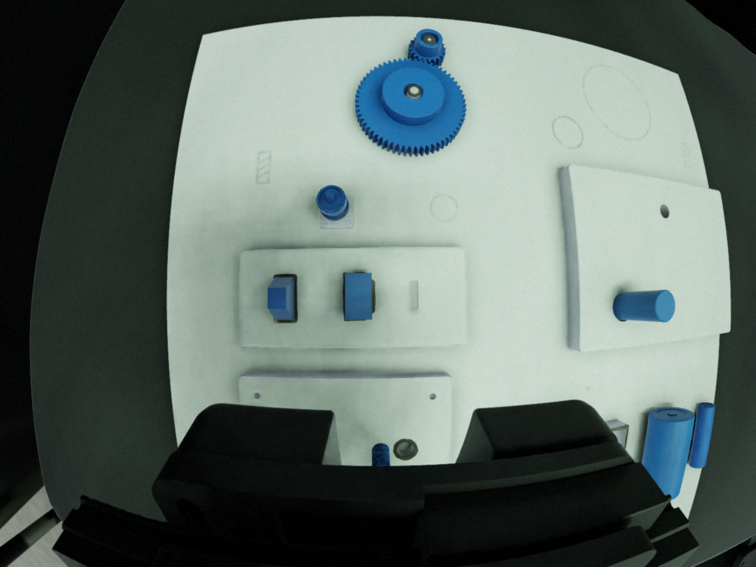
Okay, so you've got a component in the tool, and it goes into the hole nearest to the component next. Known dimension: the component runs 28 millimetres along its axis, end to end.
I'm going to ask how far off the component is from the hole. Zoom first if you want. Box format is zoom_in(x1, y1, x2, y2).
zoom_in(290, 380, 420, 510)
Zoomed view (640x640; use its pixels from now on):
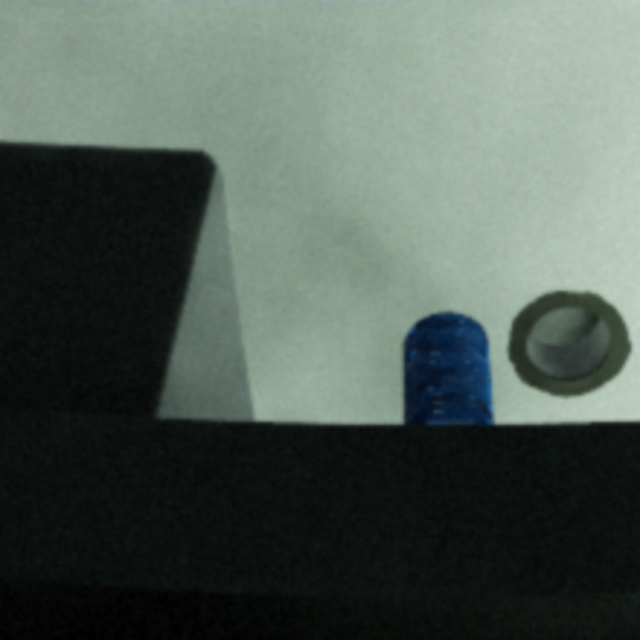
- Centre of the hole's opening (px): [568, 344]
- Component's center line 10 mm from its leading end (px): [446, 403]
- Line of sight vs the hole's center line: 24 degrees
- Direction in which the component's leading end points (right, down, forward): [0.00, -0.18, 0.98]
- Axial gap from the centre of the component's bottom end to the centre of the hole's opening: 13.6 mm
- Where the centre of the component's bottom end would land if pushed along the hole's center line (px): [443, 292]

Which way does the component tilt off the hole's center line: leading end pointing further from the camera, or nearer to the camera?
Nearer

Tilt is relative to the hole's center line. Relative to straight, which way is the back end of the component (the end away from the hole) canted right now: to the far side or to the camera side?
Far side

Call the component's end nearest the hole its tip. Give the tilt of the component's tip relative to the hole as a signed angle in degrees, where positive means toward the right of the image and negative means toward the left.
+2°

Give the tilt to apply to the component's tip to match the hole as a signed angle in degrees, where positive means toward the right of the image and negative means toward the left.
-2°

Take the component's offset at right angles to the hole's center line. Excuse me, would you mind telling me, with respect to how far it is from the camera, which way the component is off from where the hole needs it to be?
Too near the camera

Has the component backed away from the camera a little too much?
No
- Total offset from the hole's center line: 14.7 mm
